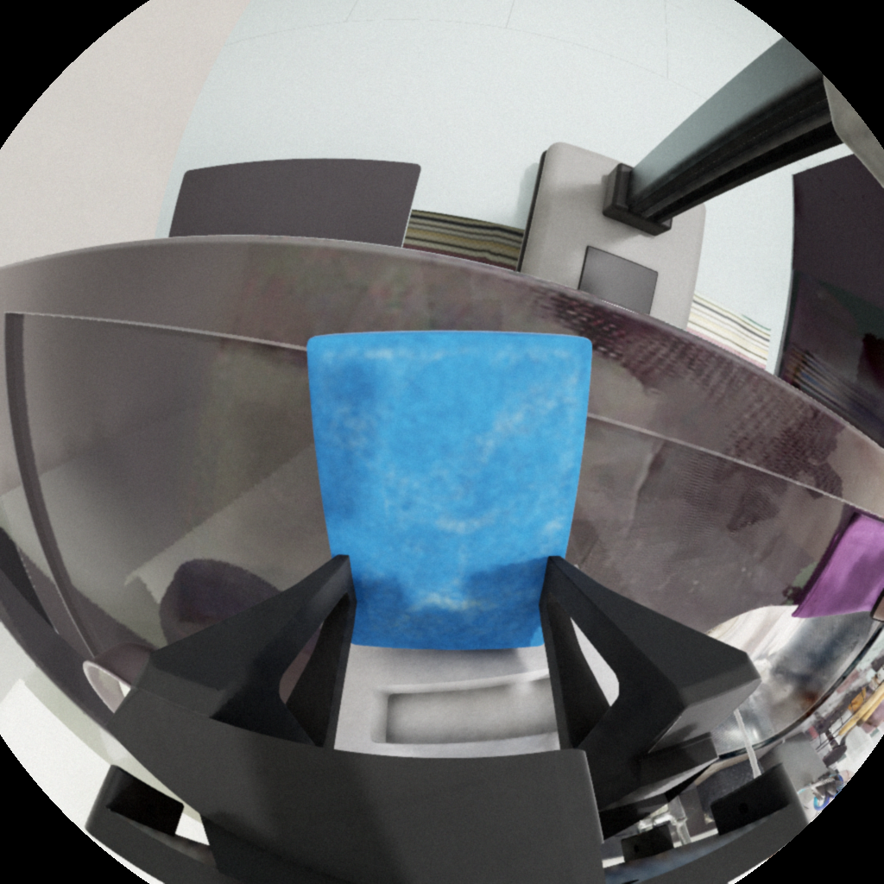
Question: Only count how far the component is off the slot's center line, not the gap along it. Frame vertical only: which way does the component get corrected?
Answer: Toward the bottom
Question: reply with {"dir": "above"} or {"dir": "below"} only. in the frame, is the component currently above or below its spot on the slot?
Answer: {"dir": "above"}
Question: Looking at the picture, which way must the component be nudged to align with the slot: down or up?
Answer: Down
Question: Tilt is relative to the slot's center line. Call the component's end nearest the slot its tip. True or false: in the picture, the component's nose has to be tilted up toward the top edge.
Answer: True
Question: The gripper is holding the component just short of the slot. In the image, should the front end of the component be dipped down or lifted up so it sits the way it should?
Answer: up
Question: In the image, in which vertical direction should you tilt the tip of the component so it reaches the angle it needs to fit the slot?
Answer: Up
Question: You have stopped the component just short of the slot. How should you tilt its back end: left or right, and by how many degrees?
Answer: Left, 15°
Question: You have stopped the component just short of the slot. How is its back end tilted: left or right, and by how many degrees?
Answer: Right, 15°
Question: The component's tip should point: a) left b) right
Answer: b
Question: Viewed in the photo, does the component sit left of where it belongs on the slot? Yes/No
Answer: Yes
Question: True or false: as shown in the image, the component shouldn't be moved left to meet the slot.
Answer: True
